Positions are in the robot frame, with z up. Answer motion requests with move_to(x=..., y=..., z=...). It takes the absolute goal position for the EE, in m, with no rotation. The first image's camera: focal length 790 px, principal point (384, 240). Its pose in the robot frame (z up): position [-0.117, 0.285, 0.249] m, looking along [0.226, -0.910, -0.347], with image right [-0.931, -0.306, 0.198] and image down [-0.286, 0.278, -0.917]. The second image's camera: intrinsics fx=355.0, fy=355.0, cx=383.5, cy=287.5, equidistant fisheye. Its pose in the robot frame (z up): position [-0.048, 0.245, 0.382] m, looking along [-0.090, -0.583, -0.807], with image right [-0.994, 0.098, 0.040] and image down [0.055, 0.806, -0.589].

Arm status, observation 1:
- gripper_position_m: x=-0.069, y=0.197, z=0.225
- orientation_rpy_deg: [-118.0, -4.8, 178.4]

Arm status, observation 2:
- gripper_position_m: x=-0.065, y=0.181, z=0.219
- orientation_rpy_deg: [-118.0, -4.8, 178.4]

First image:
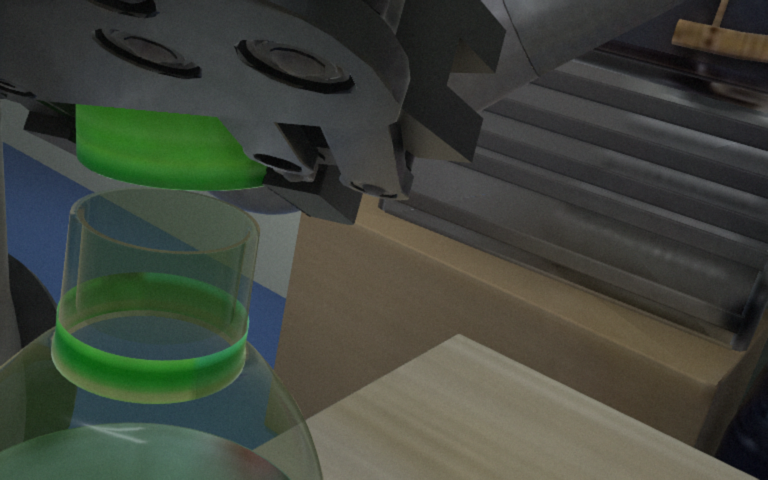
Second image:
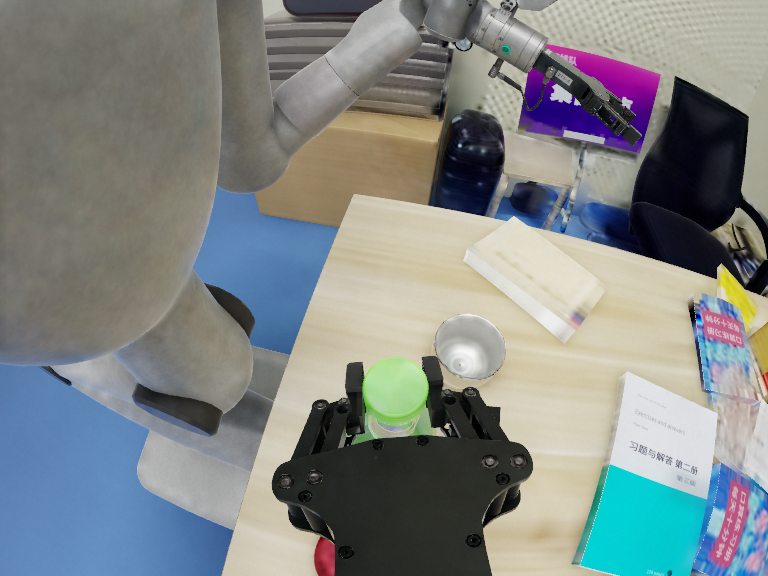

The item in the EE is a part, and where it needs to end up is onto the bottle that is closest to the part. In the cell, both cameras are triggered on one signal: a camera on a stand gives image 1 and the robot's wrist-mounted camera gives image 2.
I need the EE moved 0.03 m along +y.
move_to(x=-0.065, y=0.211, z=0.219)
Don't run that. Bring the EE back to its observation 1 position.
move_to(x=-0.069, y=0.197, z=0.225)
